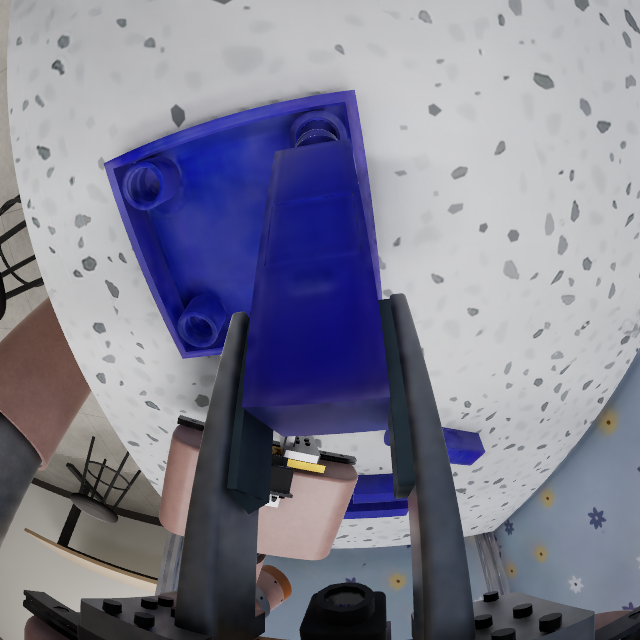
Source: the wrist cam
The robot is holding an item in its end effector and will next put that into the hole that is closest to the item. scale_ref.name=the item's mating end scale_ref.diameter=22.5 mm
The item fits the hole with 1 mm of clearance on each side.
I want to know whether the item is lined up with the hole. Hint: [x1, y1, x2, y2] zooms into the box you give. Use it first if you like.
[220, 20, 460, 260]
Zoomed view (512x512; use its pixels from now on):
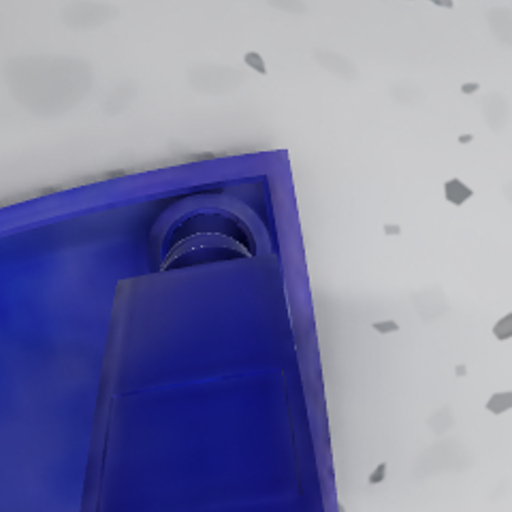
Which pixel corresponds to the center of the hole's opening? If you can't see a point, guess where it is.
[208, 252]
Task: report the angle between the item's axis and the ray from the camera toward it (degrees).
27.6 degrees
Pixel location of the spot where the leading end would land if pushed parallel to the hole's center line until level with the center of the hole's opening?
[210, 265]
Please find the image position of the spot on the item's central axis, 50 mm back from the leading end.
[212, 405]
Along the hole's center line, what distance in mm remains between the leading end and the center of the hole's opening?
Hard to tell when looking along the axis: roughly 21 to 41 mm. A look from the side would help.
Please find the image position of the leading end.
[208, 271]
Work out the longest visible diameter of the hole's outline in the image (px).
97 px
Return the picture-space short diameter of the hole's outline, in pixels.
91 px
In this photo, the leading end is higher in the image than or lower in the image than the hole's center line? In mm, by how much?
lower, 3.6 mm
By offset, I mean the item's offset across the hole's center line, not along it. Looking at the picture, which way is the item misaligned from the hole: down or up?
Down
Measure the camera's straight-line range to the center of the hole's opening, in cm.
19.1 cm
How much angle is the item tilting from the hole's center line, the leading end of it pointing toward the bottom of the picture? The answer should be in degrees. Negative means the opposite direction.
-24.7
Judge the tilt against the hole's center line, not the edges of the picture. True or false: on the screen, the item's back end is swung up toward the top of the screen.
False
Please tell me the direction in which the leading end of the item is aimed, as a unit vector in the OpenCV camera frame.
[-0.02, -0.85, 0.53]
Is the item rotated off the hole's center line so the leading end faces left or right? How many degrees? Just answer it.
left, 1.8 degrees
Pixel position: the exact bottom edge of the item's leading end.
[208, 309]
